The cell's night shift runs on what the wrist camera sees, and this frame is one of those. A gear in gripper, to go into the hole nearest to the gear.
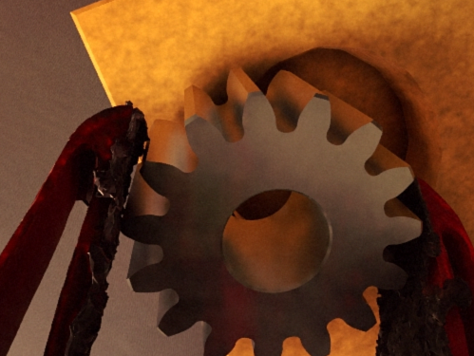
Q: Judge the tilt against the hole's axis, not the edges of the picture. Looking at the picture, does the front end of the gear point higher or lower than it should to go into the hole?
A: higher

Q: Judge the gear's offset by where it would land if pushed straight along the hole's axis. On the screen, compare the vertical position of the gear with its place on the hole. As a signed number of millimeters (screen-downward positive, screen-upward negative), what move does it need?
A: -2.5 mm

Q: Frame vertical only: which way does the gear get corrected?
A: Toward the top

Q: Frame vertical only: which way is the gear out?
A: Toward the bottom

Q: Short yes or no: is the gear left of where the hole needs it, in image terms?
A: Yes
